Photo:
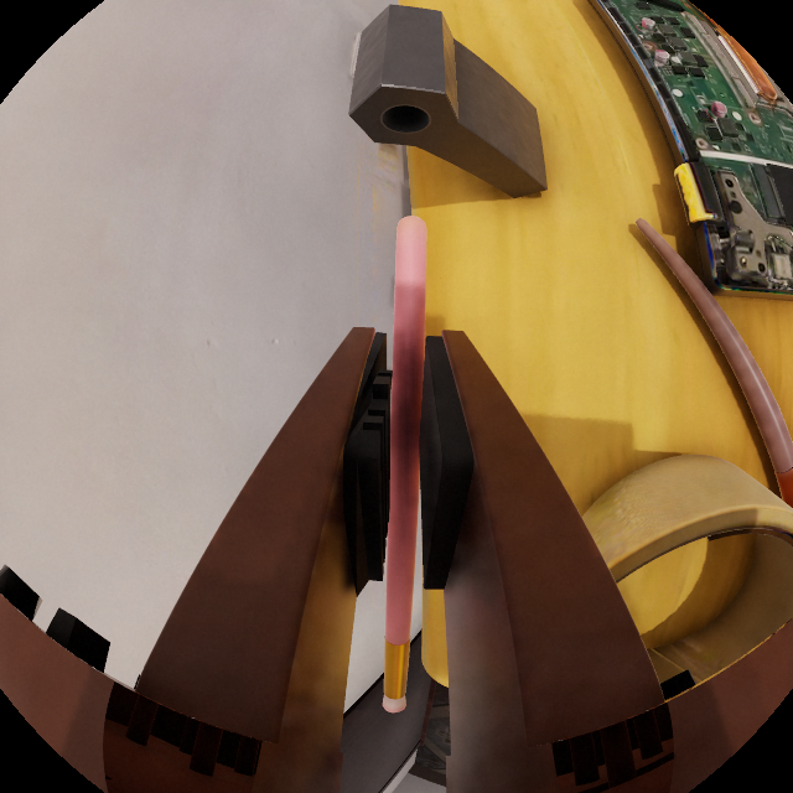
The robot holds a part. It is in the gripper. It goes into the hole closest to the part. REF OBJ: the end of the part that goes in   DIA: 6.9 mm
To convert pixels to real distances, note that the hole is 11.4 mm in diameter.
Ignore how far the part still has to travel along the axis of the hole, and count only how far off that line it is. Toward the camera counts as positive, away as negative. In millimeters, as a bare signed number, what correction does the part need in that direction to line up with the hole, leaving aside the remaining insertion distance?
3.4
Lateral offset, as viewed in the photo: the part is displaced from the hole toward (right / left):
Right
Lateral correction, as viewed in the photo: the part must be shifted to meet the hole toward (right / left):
Left
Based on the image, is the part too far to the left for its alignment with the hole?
No
